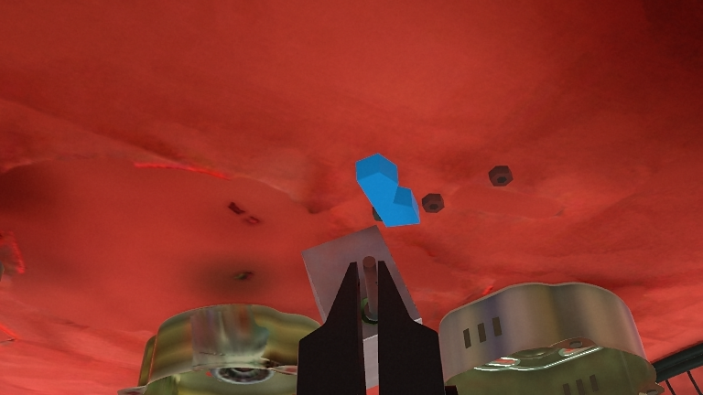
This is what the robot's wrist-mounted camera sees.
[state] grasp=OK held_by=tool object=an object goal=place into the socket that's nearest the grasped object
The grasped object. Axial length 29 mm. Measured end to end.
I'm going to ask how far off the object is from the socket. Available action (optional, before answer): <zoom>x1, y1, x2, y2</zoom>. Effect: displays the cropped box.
<zoom>330, 250, 440, 360</zoom>
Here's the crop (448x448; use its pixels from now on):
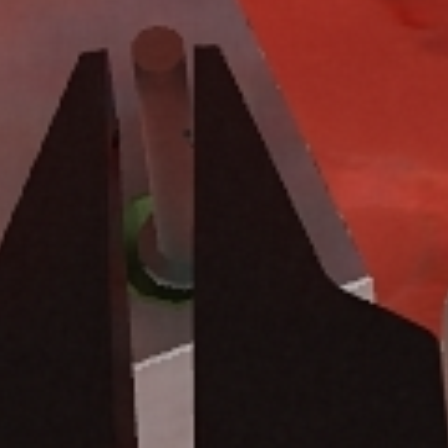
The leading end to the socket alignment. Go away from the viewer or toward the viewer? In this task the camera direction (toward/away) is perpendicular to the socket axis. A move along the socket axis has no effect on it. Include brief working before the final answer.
Leading end at (184, 257), socket at (175, 245)
Gap along the axis ≈ 2.4 mm
Pushed straight in, it lands at (186, 273)
Its miss has a component of 29.7 px toward the viewer
Scale that way ≈ 12.55 px/mm
Offset = 29.7 / 12.55 = 2.4 mm
Answer: Away
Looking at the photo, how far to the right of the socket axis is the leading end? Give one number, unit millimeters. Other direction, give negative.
+0.5
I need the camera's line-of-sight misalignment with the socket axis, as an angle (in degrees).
28 degrees
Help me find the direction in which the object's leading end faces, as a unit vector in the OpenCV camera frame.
[0.08, 0.59, 0.81]
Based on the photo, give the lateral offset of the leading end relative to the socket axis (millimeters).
2.4 mm
